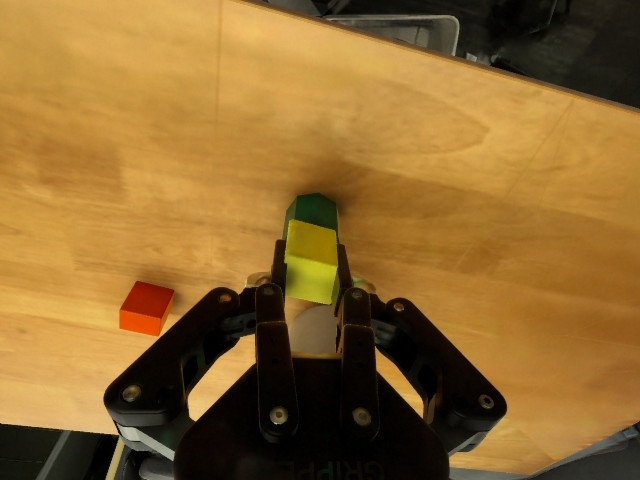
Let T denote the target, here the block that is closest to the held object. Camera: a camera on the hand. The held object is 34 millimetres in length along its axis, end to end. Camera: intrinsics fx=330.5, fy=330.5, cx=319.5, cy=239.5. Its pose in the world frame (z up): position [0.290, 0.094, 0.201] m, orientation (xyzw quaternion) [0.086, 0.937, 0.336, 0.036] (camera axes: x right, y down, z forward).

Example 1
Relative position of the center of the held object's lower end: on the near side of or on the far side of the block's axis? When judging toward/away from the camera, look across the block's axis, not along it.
Near side
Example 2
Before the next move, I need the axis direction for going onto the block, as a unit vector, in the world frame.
[0.00, 0.00, -1.00]
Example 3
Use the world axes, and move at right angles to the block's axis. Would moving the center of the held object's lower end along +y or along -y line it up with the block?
+y
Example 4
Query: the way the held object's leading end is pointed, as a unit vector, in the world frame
[0.03, 0.06, -1.00]
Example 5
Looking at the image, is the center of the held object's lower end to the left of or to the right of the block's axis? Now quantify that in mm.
Left, 0.7 mm
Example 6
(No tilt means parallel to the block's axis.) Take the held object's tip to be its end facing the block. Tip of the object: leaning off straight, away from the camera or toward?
Away
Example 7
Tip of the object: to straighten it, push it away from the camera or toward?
Toward
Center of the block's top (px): (311, 248)
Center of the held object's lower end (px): (310, 243)
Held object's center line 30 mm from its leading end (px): (310, 276)
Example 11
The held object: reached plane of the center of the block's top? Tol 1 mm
No
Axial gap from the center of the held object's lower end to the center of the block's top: 8.8 mm
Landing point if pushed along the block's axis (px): (311, 234)
